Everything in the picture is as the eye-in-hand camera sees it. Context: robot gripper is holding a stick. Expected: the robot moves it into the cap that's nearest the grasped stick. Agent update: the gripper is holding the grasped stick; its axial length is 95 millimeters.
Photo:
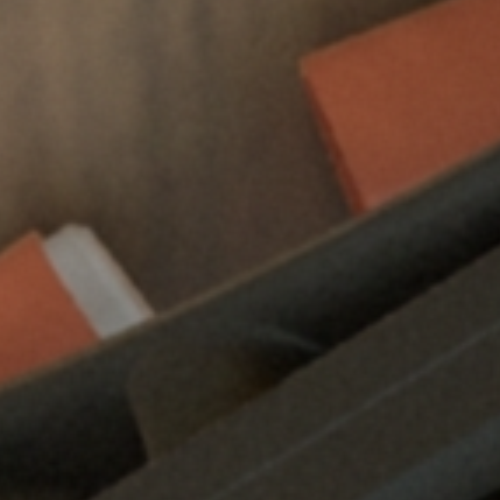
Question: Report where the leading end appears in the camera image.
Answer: (155, 324)
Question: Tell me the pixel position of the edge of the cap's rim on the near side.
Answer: (367, 212)
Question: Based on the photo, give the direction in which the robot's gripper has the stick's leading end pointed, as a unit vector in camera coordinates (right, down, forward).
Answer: [0.81, -0.58, -0.11]
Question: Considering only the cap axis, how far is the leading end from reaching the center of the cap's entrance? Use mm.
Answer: 17.8 mm
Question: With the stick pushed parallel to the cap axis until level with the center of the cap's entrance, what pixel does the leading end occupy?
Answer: (370, 240)
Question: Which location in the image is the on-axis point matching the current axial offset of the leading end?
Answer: (145, 300)
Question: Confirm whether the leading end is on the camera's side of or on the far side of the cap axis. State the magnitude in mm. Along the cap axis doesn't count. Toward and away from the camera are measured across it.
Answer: Unclear from this view: somewhere between 4.0 mm to the camera's side and 21.0 mm to the far side. I'd look again from closer, or from another side.
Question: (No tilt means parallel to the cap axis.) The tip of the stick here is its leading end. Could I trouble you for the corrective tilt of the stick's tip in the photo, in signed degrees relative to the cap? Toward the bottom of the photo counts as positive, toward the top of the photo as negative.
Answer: +14°
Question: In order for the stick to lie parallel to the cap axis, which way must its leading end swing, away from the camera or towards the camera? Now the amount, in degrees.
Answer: Towards, 1 deg
